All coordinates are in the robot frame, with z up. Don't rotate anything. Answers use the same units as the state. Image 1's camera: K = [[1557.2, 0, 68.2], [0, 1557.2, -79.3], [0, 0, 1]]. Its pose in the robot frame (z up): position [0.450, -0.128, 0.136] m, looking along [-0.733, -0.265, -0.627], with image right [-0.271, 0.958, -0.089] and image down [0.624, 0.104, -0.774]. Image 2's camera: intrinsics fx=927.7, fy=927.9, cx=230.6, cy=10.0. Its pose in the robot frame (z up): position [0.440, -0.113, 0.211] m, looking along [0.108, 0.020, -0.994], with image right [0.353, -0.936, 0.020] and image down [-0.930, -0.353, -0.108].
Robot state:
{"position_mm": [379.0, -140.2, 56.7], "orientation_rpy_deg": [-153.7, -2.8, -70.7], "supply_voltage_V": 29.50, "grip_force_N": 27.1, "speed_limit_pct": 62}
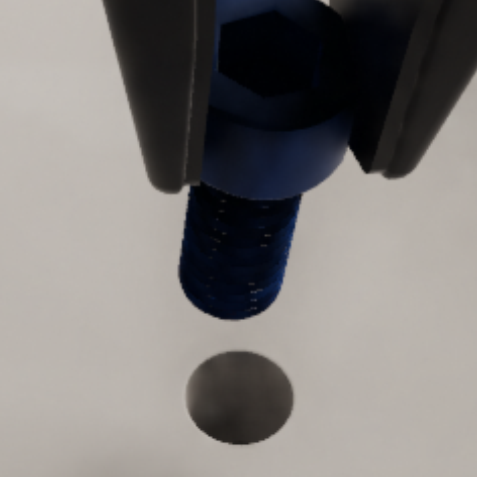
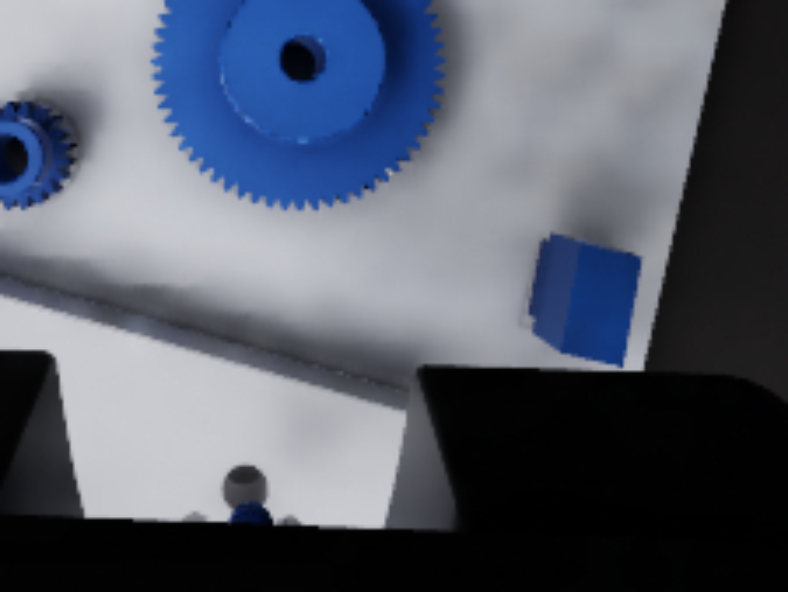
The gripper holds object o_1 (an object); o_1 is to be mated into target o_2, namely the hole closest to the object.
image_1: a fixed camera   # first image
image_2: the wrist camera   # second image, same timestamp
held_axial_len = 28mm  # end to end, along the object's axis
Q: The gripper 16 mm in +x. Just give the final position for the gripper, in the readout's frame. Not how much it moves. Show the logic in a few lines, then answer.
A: Now at [379.0, -140.2, 56.7]
Move by [16.0, 0.0, 0.0]
x: 379.0 + 16.0 = 395.0
y: -140.2 + 0.0 = -140.2
z: 56.7 + 0.0 = 56.7
Final answer: [395.0, -140.2, 56.7]
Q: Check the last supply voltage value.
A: 29.50 V
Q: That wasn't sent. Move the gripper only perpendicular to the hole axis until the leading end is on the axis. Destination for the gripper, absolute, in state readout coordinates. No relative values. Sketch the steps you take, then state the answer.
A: Now at [379.0, -140.2, 56.7]
Move by [-0.1, 0.4, 0.0]
x: 379.0 - 0.1 = 378.9
y: -140.2 + 0.4 = -139.8
z: 56.7 + 0.0 = 56.7
Final answer: [378.9, -139.8, 56.7]
